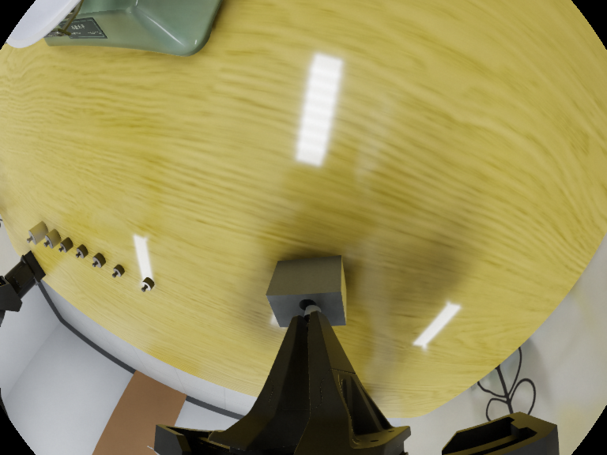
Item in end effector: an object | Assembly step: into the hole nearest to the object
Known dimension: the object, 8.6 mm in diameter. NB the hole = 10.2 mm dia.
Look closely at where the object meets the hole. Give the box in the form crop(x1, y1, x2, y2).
crop(260, 270, 360, 370)
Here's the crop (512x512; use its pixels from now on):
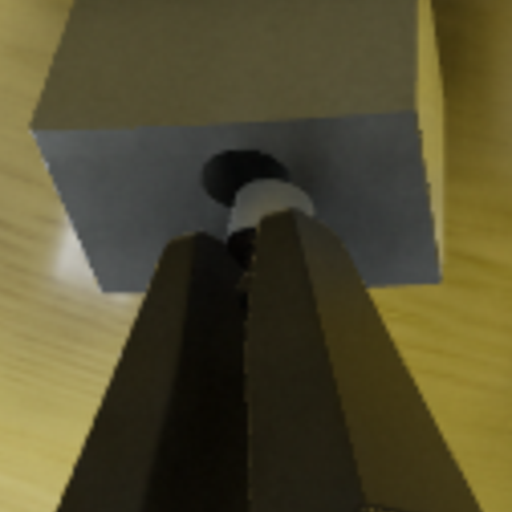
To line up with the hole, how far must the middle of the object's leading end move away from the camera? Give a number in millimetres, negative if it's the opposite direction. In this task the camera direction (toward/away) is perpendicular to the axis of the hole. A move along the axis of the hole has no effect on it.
-0.7
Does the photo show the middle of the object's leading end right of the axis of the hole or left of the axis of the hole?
right
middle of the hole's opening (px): (246, 181)
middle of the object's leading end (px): (275, 203)
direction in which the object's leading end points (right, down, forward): [0.18, -0.50, 0.85]
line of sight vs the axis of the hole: 48°
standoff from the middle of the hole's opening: 1.9 mm
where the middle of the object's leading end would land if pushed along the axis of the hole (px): (276, 190)
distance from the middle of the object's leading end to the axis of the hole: 3.5 mm
